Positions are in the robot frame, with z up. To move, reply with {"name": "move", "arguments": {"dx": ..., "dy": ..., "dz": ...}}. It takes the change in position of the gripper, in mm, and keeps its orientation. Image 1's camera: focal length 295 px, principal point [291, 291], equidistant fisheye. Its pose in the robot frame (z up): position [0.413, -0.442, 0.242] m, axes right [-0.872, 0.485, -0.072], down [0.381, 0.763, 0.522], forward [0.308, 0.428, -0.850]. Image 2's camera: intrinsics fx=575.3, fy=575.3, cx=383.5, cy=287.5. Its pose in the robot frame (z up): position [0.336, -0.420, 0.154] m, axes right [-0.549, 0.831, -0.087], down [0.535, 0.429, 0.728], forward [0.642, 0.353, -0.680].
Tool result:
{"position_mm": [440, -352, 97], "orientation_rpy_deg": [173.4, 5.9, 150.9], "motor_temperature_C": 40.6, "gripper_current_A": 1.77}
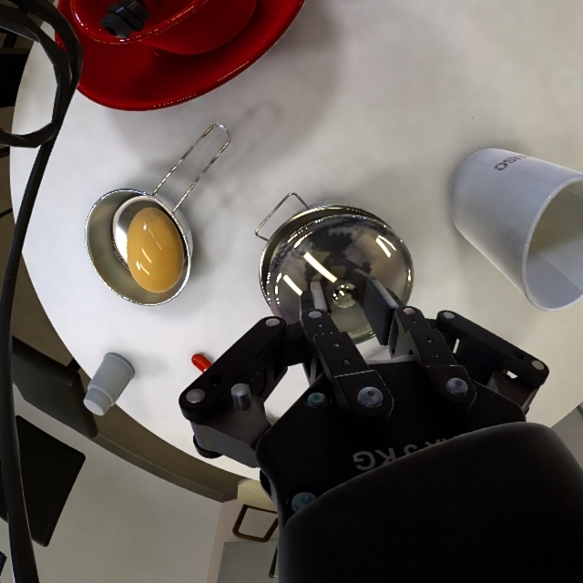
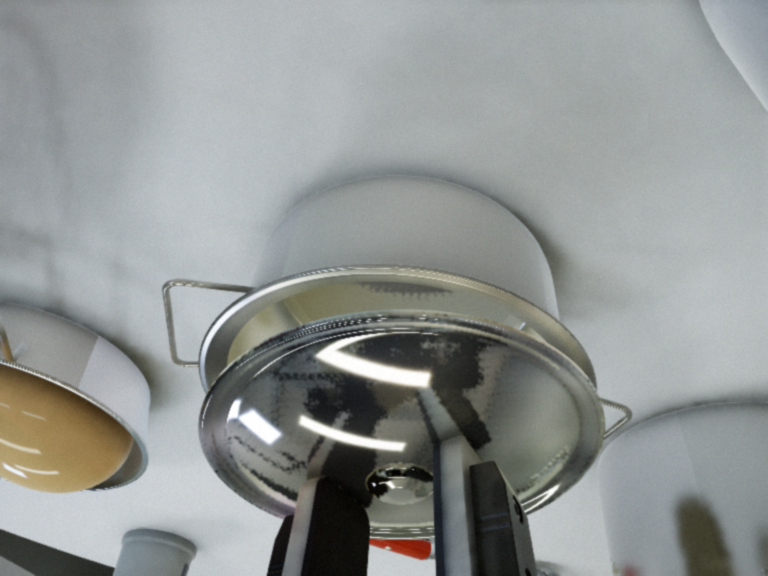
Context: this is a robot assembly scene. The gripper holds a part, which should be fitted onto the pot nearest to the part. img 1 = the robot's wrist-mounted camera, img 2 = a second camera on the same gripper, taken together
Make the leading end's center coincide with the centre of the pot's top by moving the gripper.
{"name": "move", "arguments": {"dx": 4, "dy": 0, "dz": -14}}
